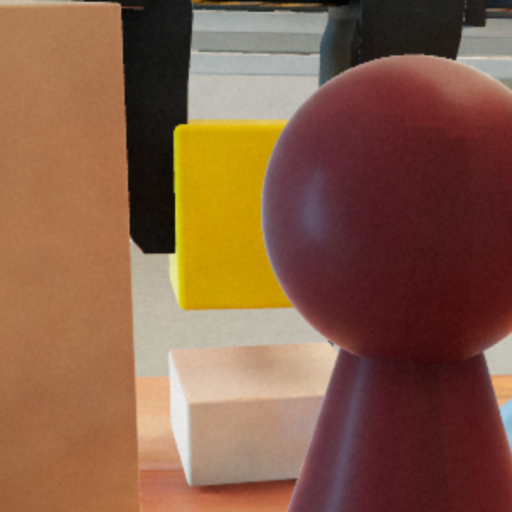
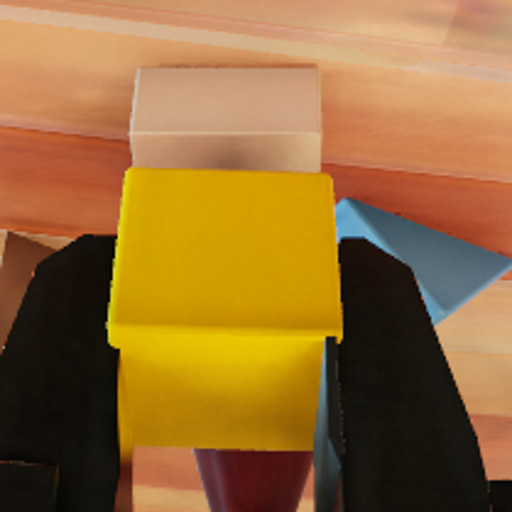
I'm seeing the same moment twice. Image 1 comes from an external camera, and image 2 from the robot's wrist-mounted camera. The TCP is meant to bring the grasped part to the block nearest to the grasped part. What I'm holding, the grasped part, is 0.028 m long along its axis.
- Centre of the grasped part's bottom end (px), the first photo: [260, 295]
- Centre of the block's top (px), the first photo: [263, 369]
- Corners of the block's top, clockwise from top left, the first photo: [167, 348], [330, 340], [368, 391], [185, 402]
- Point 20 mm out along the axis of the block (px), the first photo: [262, 250]
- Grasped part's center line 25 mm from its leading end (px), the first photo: [258, 142]
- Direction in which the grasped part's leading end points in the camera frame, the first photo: [-0.01, 0.98, 0.22]
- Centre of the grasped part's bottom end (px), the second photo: [227, 234]
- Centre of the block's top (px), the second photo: [227, 194]
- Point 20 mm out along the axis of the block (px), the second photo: [223, 302]
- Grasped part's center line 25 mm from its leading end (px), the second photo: [223, 377]
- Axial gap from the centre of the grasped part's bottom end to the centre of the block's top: 11 mm
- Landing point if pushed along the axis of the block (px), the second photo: [229, 174]
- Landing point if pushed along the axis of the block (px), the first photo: [261, 360]

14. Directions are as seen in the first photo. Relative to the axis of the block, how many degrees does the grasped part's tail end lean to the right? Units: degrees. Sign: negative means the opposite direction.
0

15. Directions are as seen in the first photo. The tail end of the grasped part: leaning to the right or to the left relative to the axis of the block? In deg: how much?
0 degrees

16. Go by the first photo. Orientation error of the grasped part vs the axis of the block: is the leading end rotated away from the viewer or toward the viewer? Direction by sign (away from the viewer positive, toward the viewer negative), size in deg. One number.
-6

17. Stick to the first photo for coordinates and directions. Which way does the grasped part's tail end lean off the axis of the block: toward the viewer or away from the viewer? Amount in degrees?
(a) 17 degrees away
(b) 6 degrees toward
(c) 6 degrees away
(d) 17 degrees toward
c

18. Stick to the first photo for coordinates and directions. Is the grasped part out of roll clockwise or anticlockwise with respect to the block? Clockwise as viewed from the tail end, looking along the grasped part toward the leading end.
Clockwise

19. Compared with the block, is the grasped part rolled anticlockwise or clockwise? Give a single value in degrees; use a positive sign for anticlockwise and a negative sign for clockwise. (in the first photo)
-3

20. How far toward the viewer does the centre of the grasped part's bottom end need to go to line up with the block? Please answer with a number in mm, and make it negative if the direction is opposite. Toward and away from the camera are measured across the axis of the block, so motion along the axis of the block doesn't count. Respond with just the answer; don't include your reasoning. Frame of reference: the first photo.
5

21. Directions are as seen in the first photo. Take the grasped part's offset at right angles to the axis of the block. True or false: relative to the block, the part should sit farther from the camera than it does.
False

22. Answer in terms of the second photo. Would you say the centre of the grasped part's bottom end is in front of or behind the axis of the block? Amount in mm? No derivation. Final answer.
In front, 5 mm

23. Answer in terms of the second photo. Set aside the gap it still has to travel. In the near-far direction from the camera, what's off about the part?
It's too near the camera.

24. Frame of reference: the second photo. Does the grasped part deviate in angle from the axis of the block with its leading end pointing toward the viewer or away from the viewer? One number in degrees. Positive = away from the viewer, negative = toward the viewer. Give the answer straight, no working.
6

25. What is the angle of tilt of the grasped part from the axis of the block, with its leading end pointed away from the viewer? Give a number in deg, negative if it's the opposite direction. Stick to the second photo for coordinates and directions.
6
